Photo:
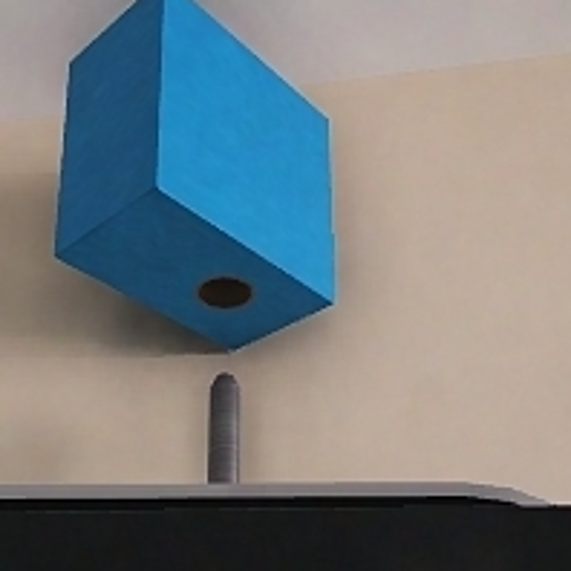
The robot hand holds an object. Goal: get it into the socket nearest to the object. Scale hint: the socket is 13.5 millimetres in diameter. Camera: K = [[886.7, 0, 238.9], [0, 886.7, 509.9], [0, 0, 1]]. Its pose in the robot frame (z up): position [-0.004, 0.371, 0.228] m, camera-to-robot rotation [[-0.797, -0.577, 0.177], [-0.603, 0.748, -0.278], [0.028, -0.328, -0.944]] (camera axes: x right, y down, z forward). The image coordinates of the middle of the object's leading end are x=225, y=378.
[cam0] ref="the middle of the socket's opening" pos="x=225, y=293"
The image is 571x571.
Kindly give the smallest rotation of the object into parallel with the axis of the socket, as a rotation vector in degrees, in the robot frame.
[-5, -4, 0]
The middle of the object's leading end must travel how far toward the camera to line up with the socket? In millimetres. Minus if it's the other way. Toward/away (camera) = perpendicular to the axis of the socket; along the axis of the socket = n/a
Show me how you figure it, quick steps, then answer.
Leading end at x=225, y=378, socket at x=225, y=293
Gap along the axis ≈ 22.9 mm
Pushed straight in, it lands at x=225, y=299
Its miss has a component of 6.1 px away from the camera
Scale that way ≈ 2.14 px/mm
Offset = 6.1 / 2.14 = 2.9 mm
So: +2.9
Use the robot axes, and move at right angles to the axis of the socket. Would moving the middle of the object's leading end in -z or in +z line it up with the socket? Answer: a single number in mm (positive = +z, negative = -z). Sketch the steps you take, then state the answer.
Move right ≈ -0.2 mm, along [-0.80, -0.60, 0.01]
Move away from the camera ≈ -2.8 mm, along [-0.01, -0.01, -1.00]
z: -0.2 × 0.01 + -2.8 × -1.0 = 2.8 mm
So: +2.8
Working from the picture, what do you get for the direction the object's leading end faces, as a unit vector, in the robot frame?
[0.59, -0.80, -0.11]
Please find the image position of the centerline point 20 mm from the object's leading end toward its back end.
x=224, y=447
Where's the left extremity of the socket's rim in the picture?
x=198, y=293
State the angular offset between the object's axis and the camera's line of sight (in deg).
56°
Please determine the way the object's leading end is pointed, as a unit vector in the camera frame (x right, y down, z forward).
[0.00, -0.90, 0.43]
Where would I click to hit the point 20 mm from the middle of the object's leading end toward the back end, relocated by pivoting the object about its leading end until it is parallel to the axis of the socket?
x=224, y=451
